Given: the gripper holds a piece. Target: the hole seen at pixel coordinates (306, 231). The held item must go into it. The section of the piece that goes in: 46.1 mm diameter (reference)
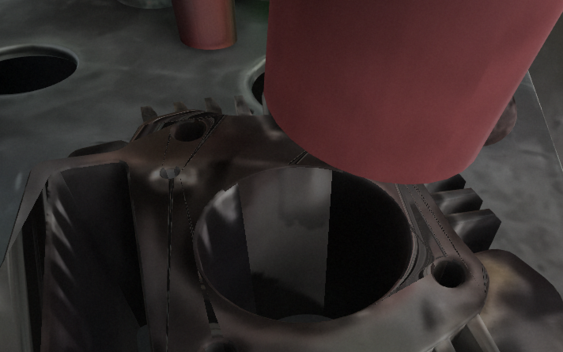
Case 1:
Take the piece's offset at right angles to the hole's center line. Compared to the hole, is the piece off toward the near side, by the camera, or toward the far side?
Toward the far side, 13 mm.
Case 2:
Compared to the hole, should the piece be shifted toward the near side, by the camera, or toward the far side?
Toward the near side, 13 mm.
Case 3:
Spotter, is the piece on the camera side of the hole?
No
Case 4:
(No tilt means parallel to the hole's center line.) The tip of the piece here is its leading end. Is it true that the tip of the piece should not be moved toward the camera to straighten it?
No
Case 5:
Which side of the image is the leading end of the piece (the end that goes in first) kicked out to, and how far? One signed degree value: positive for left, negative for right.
8°
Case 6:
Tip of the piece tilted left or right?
Left
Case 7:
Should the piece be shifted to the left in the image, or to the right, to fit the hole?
It should be shifted to the left.
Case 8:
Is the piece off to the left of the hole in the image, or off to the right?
It's off to the right.
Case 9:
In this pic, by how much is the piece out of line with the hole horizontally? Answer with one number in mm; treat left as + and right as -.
-13 mm
